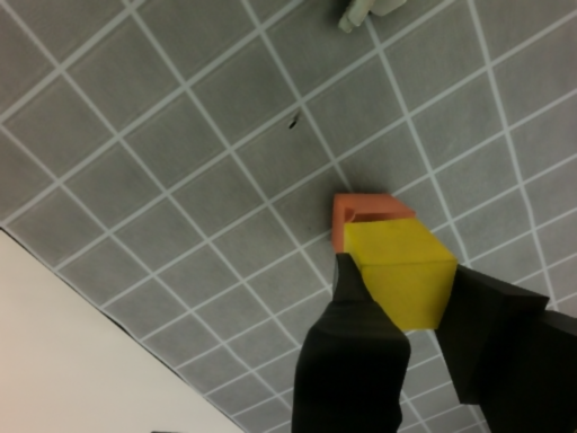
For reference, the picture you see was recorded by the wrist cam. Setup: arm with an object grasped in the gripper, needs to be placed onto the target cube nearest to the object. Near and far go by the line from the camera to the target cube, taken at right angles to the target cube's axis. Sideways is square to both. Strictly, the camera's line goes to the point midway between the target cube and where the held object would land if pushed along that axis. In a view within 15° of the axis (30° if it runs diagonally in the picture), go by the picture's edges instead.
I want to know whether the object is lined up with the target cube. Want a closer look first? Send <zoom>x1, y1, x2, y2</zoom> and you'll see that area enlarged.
<zoom>280, 170, 450, 340</zoom>
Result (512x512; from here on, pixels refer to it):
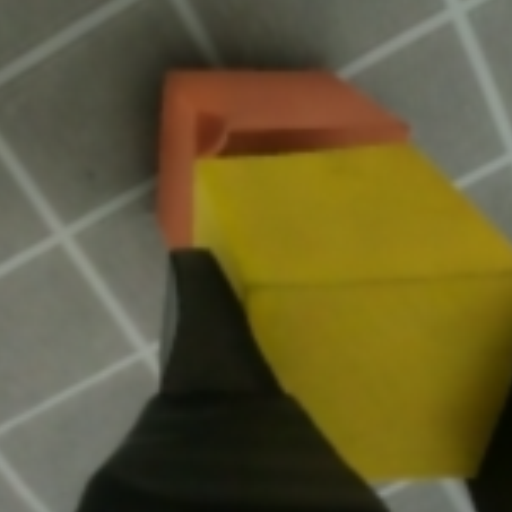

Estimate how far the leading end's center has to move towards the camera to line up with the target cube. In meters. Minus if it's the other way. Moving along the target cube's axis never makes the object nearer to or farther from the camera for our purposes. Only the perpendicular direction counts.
-0.0023

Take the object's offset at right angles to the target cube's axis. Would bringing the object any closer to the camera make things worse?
Yes

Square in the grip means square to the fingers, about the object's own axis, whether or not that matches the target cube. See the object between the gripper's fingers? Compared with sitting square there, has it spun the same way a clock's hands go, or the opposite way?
It has spun the opposite way to a clock's hands, by 6°.

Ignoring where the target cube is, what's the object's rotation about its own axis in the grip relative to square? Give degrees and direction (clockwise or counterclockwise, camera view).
6° counterclockwise

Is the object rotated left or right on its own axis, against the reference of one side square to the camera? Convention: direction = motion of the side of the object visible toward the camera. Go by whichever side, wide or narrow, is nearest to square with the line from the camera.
Right

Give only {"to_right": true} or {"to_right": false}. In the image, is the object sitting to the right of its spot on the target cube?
{"to_right": false}

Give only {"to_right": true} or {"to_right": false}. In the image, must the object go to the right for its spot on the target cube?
{"to_right": true}

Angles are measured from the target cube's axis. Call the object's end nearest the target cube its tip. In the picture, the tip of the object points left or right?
right

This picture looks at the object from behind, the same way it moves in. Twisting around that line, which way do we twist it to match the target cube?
Clockwise.

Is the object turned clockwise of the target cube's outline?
No.
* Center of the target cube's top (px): (298, 220)
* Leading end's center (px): (294, 243)
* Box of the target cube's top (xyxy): [191, 125, 415, 308]
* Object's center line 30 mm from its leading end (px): (357, 363)
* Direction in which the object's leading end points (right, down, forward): [0.04, -0.40, 0.91]
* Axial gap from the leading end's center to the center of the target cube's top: 0.0080 m
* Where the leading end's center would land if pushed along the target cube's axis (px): (278, 221)
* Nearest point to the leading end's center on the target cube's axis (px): (316, 243)
